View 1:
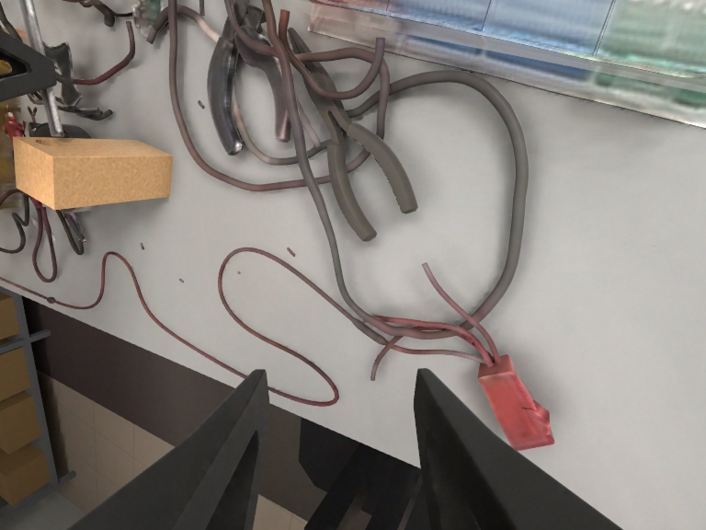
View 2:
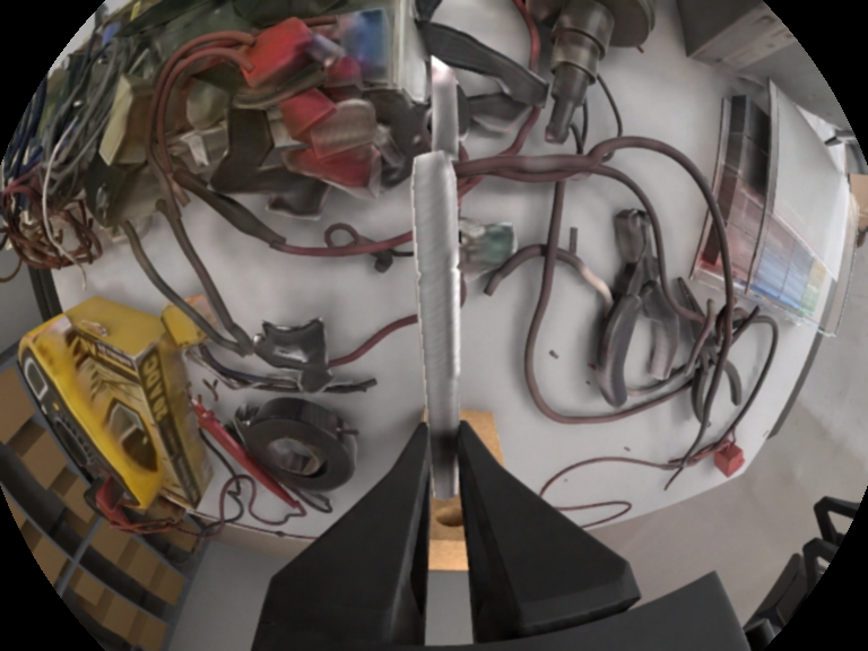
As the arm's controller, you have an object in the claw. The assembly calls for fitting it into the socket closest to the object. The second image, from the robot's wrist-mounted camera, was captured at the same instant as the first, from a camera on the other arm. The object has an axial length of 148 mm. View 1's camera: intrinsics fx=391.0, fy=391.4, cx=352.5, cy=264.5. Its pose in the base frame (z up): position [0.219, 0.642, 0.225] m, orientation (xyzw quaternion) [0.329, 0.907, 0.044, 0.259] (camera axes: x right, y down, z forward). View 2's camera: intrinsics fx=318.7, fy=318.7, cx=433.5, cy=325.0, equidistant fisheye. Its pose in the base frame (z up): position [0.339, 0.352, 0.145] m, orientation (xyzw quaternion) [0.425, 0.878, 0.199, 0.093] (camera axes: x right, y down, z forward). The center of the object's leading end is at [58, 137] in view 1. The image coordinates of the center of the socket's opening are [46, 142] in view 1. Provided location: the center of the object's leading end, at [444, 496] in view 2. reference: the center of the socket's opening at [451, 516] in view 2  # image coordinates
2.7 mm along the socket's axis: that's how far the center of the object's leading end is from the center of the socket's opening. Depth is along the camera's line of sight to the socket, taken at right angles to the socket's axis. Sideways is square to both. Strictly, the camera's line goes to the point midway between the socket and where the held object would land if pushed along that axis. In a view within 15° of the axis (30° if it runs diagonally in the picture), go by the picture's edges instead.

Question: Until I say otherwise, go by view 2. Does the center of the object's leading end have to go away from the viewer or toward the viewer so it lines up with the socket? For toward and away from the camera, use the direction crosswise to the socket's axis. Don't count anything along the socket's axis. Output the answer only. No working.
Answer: toward
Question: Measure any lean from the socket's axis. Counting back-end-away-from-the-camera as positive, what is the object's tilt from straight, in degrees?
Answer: -8 degrees
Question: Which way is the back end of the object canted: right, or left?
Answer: It's canted left.
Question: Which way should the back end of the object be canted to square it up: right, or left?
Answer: It should be canted right.
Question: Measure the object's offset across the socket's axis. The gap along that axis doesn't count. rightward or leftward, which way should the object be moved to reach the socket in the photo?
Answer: rightward
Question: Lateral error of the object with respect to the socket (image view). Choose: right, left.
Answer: Left
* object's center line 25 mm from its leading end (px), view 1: [48, 97]
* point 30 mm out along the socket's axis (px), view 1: [44, 94]
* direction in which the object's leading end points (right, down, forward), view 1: [-0.05, 0.92, 0.39]
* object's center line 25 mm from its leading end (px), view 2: [443, 464]
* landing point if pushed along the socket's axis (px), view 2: [443, 499]
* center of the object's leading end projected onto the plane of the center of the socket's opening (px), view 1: [58, 141]
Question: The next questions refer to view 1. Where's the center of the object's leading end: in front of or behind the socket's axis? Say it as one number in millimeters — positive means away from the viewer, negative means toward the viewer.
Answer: 7
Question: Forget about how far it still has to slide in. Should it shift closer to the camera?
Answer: Yes
